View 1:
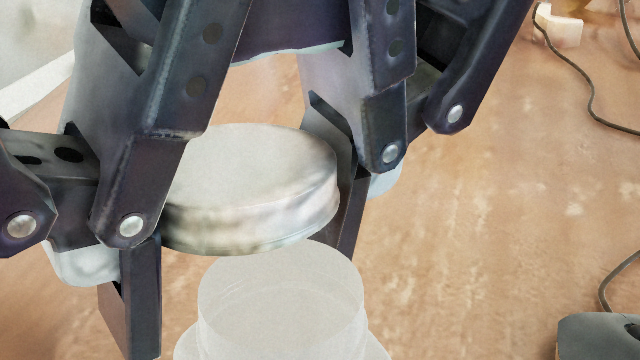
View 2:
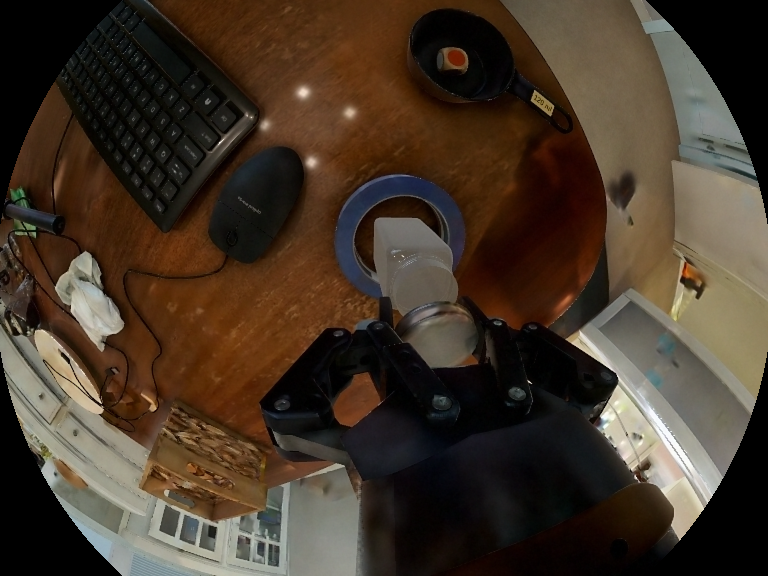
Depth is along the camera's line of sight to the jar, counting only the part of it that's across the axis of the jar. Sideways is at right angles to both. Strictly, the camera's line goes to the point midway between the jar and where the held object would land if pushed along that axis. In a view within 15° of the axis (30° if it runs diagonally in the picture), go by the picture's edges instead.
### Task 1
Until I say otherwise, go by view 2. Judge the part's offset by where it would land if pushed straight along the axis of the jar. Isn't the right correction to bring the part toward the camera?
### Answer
Yes
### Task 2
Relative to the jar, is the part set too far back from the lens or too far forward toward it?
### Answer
Too far back from the lens, 14.1 mm.
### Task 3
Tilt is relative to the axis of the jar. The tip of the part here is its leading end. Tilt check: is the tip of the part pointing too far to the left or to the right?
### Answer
right
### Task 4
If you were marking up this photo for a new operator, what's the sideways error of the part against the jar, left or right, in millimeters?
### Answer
Left, 6.0 mm
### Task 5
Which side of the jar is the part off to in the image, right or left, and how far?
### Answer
Left, 6.0 mm
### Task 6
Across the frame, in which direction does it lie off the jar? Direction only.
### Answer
left
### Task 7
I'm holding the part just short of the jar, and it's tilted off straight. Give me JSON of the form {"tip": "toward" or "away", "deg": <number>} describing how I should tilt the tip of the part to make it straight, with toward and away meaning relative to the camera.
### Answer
{"tip": "away", "deg": 4}
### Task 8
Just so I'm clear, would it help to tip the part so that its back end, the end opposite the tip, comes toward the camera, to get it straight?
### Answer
Yes
